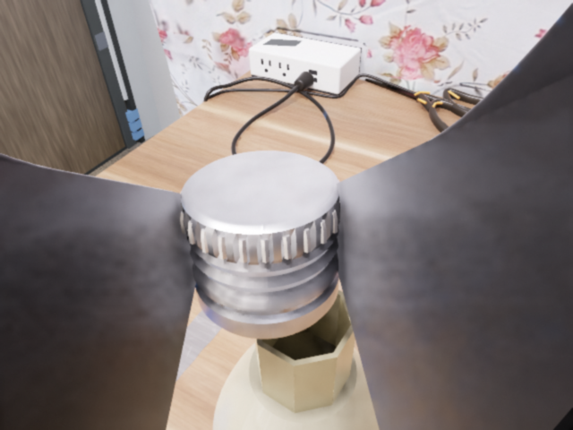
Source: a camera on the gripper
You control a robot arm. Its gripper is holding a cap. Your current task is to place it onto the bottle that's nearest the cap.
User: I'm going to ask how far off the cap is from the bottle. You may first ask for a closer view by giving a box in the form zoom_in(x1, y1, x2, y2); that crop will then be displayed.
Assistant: zoom_in(130, 120, 410, 400)
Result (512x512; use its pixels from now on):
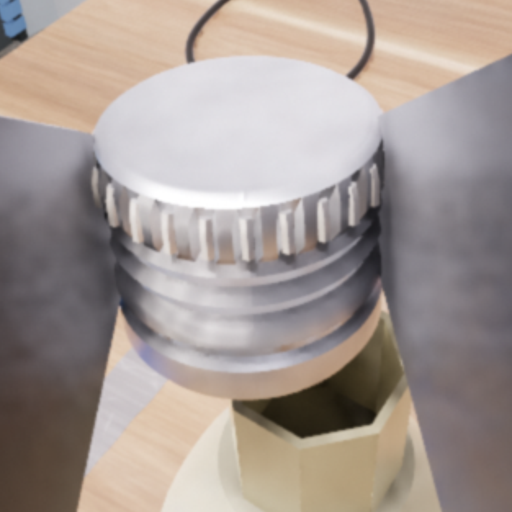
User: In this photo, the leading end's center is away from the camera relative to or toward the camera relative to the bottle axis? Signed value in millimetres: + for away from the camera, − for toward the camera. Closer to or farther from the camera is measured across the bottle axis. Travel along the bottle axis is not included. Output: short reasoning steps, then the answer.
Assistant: Leading end at [253, 304], bottle at [316, 360]
Gap along the axis ≈ 14.0 mm
Pushed straight on, it lands at [258, 367]
Its miss has a component of 4.7 px toward the camera
Scale that way ≈ 5.89 px/mm
Offset = 4.7 / 5.89 = 0.8 mm
Final answer: -0.8
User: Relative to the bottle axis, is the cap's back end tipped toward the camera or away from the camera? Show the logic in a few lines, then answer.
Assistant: If it were straight, the cap would be seen about 39° from end-on
It's seen about 47° from end-on
Its back end leans 47 - 39 = 8° away from the camera, so its leading end points toward the camera
Final answer: Away
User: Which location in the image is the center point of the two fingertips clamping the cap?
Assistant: [237, 162]
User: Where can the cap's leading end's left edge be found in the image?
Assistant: [127, 310]
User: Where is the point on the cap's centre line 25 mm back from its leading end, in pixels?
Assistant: [240, 143]
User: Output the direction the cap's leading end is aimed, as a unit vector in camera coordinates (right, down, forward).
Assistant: [0.04, 0.83, 0.56]
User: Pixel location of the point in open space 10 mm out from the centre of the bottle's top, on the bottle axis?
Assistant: [317, 316]
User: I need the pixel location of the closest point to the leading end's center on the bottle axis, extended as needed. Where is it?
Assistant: [317, 297]
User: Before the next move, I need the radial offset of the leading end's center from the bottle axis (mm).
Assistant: 8.4 mm
